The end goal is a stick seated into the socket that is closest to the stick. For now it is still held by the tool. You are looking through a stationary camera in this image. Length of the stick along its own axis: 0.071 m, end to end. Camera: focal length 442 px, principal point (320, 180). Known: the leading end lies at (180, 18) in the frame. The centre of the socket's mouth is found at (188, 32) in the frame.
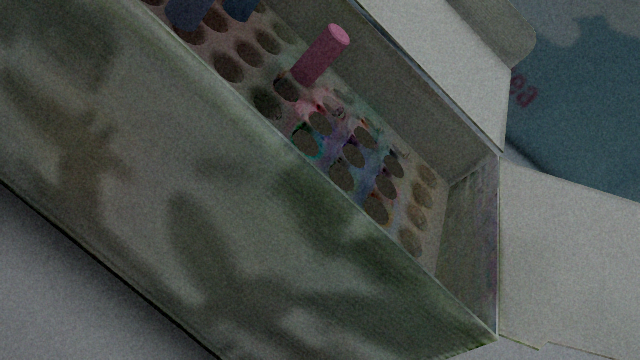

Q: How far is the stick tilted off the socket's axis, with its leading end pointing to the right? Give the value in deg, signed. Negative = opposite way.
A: -2

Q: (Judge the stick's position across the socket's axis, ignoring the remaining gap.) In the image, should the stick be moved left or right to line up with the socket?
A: Right

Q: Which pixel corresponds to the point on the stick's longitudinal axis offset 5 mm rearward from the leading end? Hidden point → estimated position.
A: (190, 3)

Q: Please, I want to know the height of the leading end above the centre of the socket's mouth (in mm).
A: 2 mm

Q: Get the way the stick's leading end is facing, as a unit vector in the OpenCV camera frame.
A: [-0.63, 0.52, 0.58]

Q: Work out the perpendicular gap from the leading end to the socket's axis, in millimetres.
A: 3 mm
